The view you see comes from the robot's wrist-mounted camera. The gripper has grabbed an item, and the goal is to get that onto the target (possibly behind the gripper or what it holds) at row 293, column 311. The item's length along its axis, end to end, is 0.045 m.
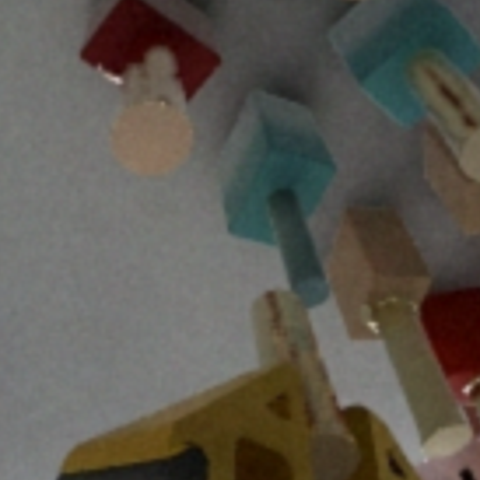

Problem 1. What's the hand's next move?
Tilt the item's rear end 8 degrees away from the camera, pivoting on its leading end. Shift the item 8.6 mm right and 2.6 mm away from the camera. Then push it straight on.
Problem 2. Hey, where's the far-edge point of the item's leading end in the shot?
(284, 333)
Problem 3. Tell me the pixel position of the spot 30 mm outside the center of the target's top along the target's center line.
(344, 393)
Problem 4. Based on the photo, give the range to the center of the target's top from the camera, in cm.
15.0 cm
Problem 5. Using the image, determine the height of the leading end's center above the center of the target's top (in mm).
5.6
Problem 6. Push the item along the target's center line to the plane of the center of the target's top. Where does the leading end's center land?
(273, 295)
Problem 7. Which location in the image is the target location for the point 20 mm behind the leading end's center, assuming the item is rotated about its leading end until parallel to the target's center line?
(295, 380)
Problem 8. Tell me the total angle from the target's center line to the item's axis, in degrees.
8
